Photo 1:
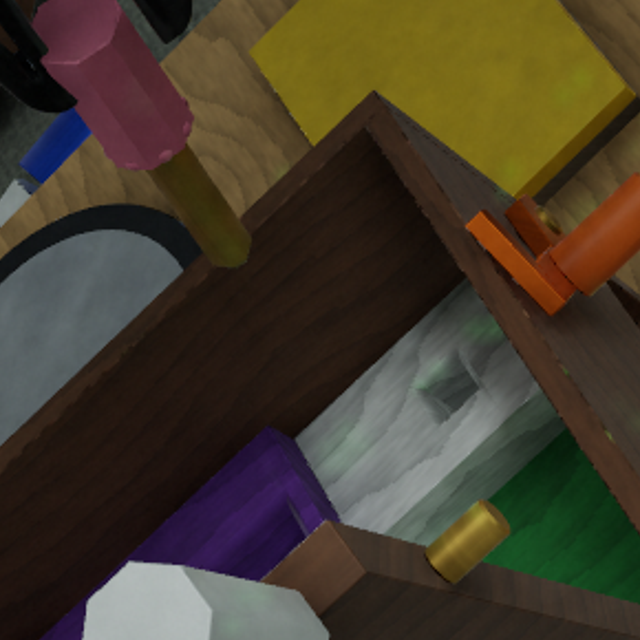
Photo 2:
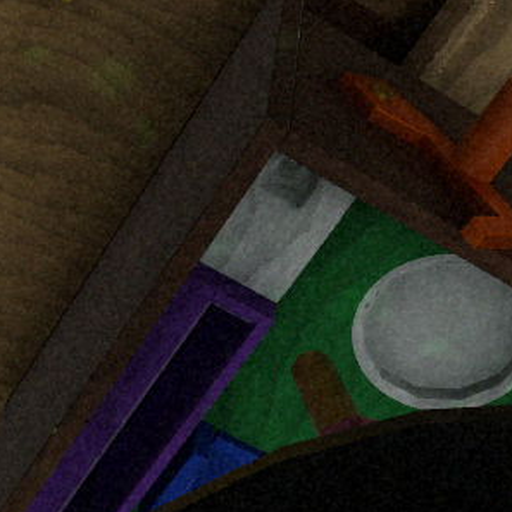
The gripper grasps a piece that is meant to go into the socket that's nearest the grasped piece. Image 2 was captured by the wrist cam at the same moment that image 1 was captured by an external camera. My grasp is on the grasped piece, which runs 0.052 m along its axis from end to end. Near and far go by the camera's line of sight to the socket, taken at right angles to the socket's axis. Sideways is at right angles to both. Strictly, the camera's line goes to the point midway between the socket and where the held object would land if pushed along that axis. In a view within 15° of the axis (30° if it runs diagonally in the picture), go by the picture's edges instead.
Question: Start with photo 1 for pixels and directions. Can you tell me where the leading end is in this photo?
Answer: (236, 257)
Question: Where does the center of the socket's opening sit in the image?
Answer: (447, 386)
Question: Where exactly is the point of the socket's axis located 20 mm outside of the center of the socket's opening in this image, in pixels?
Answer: (365, 331)
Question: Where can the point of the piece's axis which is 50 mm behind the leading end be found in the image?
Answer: (80, 32)
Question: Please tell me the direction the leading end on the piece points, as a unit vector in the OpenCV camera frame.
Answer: [0.27, 0.51, 0.81]
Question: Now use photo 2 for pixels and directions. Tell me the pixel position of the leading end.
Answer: (308, 361)
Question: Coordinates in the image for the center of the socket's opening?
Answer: (289, 182)
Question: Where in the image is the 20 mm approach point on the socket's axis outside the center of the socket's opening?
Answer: (284, 236)
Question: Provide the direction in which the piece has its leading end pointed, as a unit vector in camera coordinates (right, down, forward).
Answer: [-0.19, -0.34, 0.92]
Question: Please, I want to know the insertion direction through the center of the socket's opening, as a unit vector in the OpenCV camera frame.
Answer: [0.04, -0.51, 0.86]
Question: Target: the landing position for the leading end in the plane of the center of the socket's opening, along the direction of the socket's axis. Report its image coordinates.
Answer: (318, 196)
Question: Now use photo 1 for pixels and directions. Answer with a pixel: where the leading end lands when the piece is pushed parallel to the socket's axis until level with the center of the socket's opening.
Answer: (466, 410)
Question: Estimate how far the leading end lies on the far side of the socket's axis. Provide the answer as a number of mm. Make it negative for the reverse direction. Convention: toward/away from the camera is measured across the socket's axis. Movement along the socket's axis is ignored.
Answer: -5.7
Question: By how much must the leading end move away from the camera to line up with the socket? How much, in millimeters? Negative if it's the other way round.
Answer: +5.7
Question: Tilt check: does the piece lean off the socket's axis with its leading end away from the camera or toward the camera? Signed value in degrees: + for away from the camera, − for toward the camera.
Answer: +10
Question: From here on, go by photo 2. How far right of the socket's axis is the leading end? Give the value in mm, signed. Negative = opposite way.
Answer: +5.4
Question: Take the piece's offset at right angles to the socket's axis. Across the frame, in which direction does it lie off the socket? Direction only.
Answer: right
